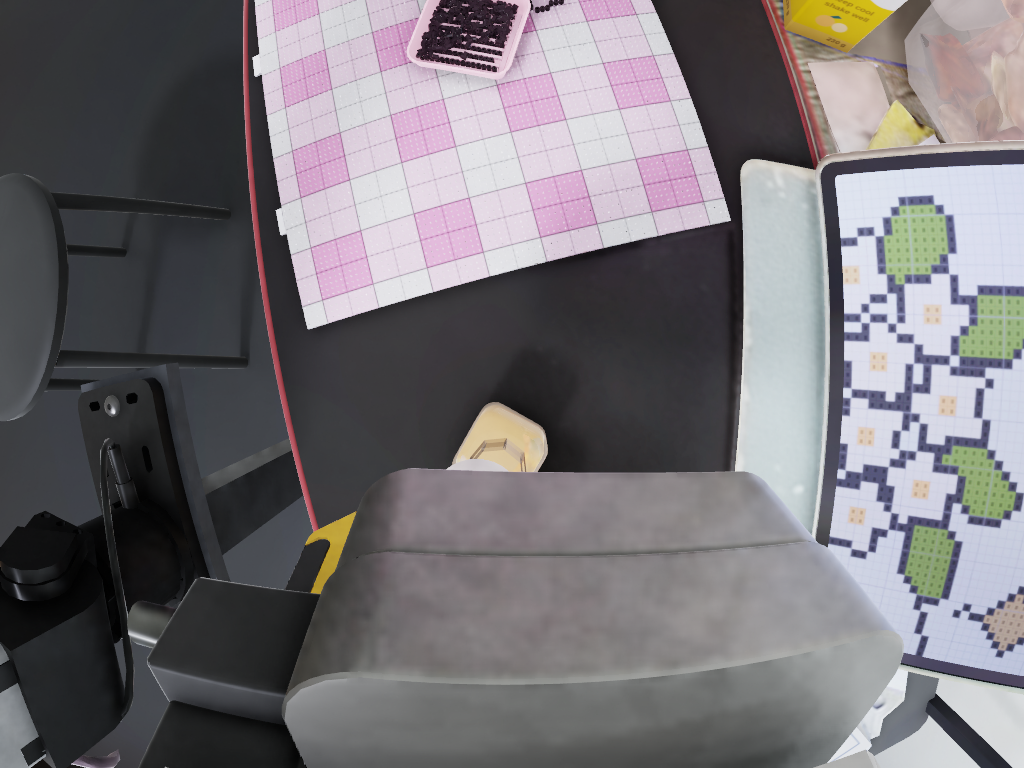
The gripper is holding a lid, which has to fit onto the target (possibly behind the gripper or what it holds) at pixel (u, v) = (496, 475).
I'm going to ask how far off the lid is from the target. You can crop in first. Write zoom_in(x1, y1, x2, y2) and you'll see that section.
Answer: zoom_in(390, 410, 560, 580)
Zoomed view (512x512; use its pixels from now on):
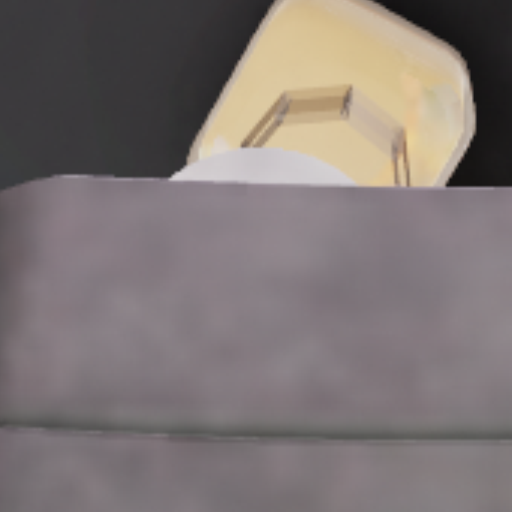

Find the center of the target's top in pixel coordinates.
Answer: (319, 196)

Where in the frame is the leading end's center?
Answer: (259, 283)

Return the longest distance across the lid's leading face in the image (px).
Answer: 280

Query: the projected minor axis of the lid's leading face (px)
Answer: 265

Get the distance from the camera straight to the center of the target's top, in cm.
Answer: 19.4 cm

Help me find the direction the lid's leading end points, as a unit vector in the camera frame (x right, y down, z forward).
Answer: [-0.12, -0.06, 0.99]

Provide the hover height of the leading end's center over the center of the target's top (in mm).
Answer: 36.4

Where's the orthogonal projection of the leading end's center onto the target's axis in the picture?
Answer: (296, 294)

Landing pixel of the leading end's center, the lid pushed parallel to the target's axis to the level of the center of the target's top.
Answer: (289, 187)

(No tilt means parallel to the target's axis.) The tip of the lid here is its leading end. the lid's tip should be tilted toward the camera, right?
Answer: yes

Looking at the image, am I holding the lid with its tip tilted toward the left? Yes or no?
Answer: Yes

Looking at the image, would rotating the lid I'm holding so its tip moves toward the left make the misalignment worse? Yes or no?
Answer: Yes

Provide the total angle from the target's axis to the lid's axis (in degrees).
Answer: 9
